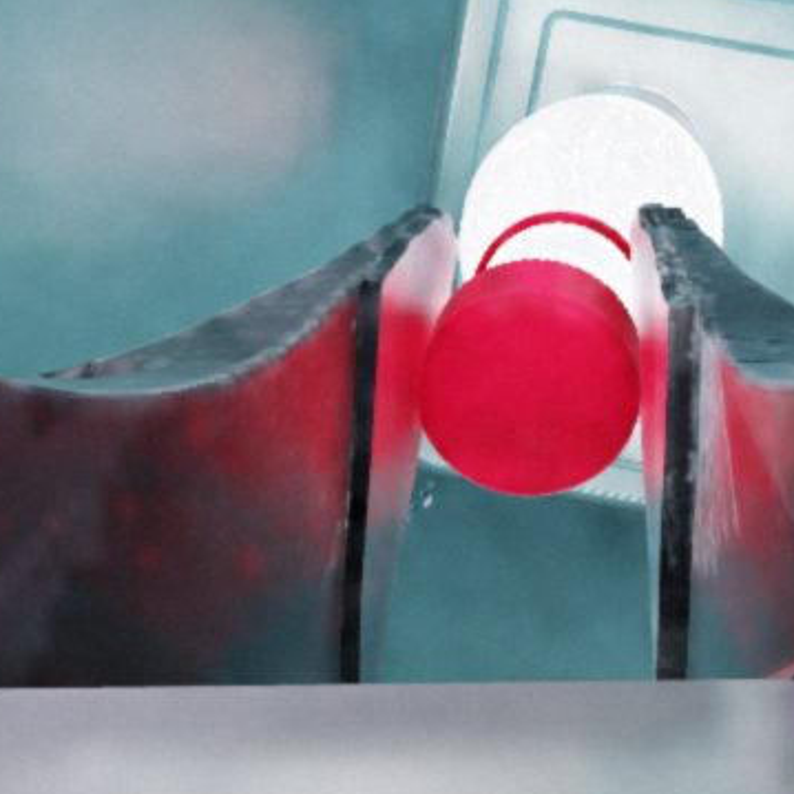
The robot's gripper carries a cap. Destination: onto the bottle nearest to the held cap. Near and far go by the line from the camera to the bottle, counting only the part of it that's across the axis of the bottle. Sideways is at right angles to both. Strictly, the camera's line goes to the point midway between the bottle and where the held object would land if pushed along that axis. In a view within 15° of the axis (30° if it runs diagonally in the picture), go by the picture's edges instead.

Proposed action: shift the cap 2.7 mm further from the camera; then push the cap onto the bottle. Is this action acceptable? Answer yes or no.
No. That move goes the wrong way. Swing the cap's back end 7° to the left and 6° nearer to the camera, pivoting on its leading end. Move the cap 2.7 mm nearer to the camera. Then slide it straight on.
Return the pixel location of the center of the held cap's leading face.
[536, 355]
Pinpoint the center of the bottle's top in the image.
[549, 324]
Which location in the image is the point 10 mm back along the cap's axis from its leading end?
[530, 389]
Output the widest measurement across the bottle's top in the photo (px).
155
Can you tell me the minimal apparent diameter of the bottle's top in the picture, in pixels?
150
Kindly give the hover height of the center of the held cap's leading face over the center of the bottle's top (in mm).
7.7
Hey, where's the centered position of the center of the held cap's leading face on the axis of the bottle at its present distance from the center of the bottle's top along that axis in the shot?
[542, 339]
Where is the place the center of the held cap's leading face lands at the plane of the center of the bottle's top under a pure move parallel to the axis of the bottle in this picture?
[544, 339]
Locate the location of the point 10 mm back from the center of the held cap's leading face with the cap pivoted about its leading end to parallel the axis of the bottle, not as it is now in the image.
[525, 379]
